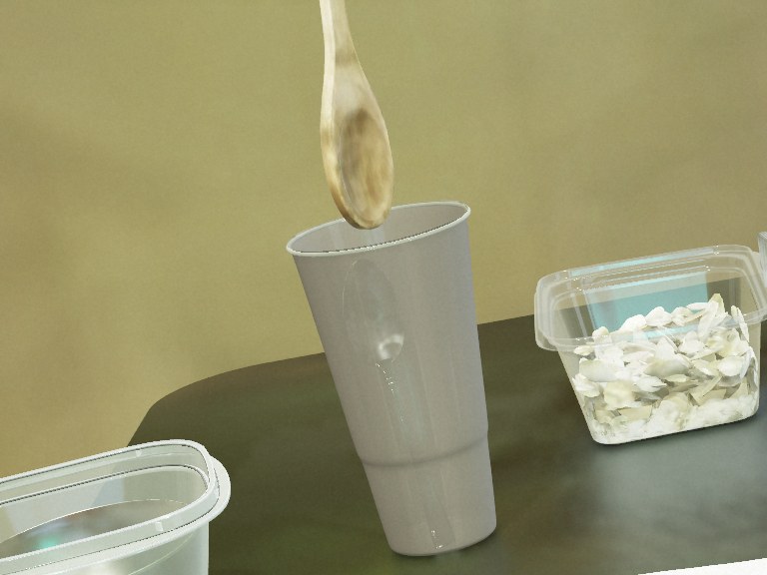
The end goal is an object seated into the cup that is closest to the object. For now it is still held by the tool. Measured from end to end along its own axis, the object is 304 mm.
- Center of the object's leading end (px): (370, 228)
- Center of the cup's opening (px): (377, 225)
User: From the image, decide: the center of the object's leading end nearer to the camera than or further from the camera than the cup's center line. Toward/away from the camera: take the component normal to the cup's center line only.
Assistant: Nearer
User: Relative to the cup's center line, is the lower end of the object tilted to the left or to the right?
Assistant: Left
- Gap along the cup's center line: 1.1 mm
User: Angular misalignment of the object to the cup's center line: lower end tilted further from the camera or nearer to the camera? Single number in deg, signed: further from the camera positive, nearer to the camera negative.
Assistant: -1
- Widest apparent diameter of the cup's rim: 180 px
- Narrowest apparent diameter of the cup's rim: 34 px
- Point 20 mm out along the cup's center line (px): (369, 188)
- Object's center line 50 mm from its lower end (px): (356, 133)
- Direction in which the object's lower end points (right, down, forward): [0.14, 0.97, 0.19]
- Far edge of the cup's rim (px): (374, 209)
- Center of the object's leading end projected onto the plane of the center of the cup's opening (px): (371, 230)
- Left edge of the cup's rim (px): (288, 244)
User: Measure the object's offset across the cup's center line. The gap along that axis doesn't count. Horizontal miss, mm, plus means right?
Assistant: -3.7 mm
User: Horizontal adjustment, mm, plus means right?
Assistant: 3.7 mm
